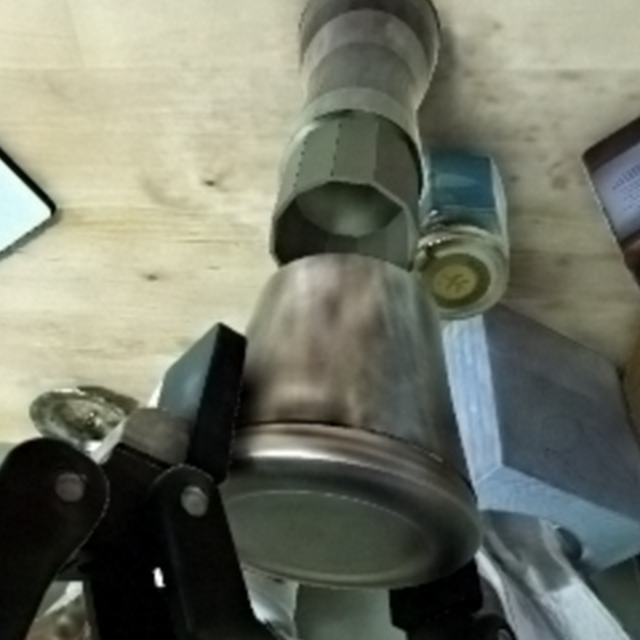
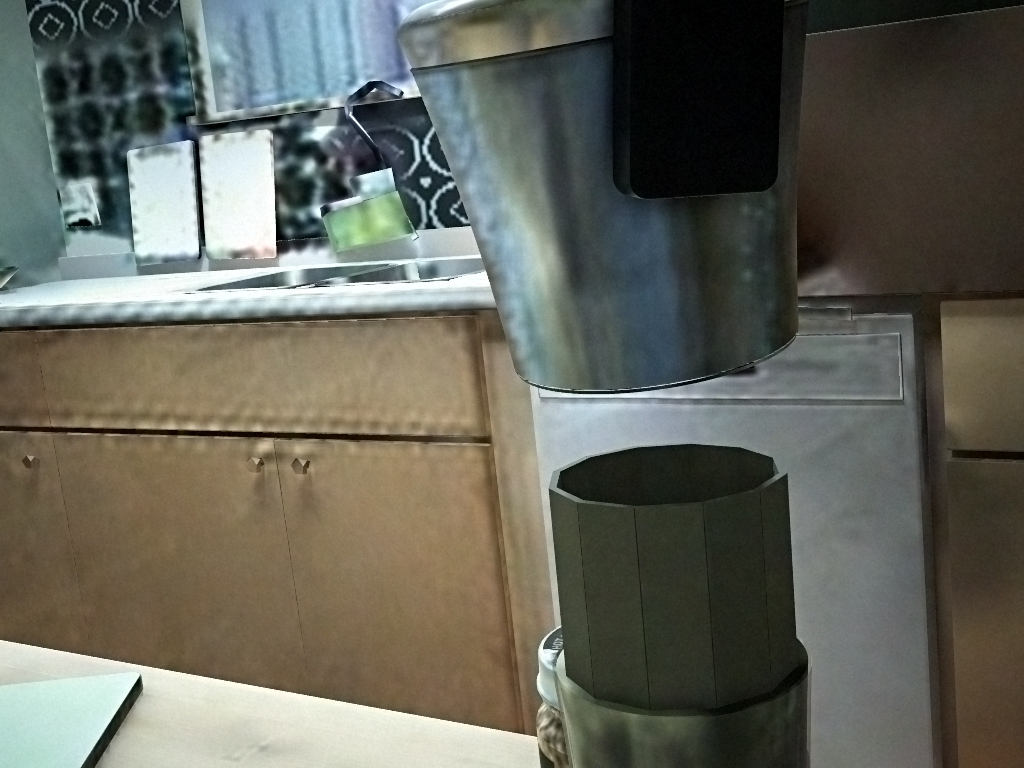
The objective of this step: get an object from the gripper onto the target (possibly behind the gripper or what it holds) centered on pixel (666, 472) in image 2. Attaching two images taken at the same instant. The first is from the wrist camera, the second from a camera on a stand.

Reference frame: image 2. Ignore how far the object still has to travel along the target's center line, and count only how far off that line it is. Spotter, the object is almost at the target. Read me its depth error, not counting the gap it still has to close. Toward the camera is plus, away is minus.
+7.6 mm
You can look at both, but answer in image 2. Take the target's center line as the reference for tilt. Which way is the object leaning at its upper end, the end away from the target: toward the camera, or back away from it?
Toward the camera
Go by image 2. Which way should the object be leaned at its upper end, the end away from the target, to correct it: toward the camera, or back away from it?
Back away from it
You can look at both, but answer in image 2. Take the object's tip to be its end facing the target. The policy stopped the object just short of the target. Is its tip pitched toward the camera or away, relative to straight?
Its tip is pitched away from the camera.
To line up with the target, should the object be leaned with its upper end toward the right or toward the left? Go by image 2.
Its upper end should be leaned toward the right.
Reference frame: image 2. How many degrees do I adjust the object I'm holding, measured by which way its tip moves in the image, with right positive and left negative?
-4.0°
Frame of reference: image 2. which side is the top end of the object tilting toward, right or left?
left
